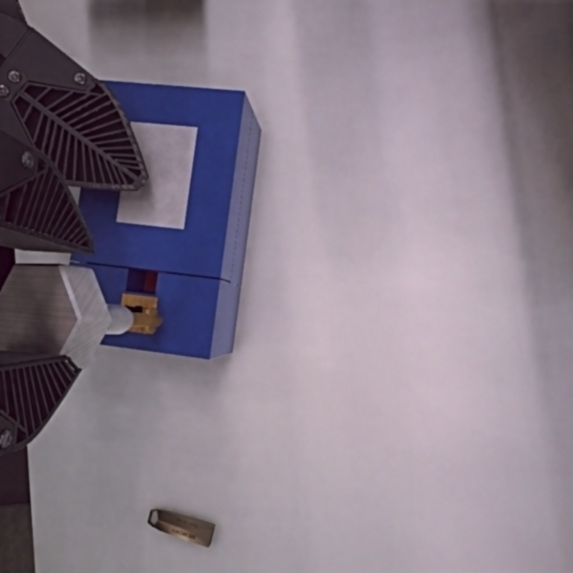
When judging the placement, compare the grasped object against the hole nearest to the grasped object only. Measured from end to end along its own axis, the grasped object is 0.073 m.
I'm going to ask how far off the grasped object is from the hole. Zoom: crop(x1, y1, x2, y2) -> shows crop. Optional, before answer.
crop(80, 250, 230, 400)
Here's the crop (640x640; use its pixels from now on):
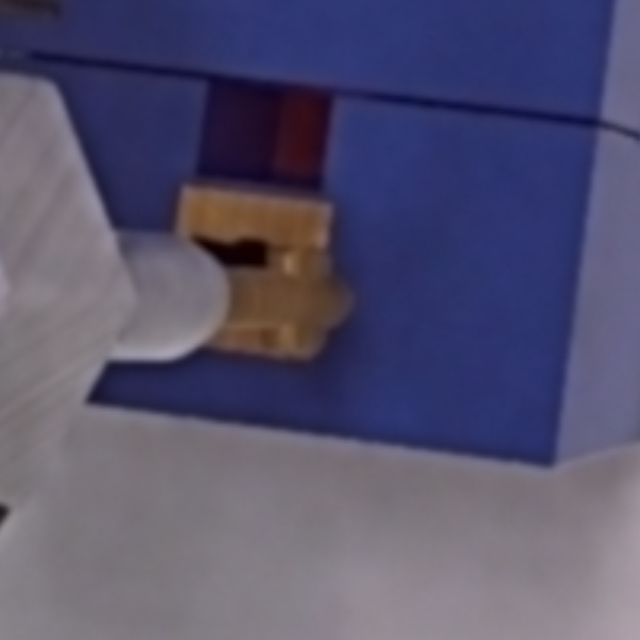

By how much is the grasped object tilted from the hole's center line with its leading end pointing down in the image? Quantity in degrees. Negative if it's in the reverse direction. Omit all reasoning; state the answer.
0

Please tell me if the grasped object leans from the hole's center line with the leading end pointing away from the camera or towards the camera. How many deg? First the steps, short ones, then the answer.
If it were straight, the grasped object would be seen about 20° from end-on
It's seen about 35° from end-on
Its rear end leans 35 - 20 = 15° away from the camera, so its leading end points towards the camera
=> Towards, 15 deg

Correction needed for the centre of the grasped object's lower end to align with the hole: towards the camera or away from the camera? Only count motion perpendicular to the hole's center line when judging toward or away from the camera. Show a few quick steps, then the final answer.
Leading end at [342, 300], hole at [245, 272]
Gap along the axis ≈ 7.1 mm
Pushed straight in, it lands at [364, 301]
Its miss has a component of 120.5 px towards the camera
Scale that way ≈ 8.64 px/mm
Offset = 120.5 / 8.64 = 13.9 mm
=> Away

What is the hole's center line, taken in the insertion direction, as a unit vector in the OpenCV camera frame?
[0.11, 0.07, 0.99]

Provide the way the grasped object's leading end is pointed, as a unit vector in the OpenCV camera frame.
[0.36, 0.08, 0.93]

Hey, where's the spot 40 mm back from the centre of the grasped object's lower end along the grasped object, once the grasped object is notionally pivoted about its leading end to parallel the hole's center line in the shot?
[189, 300]
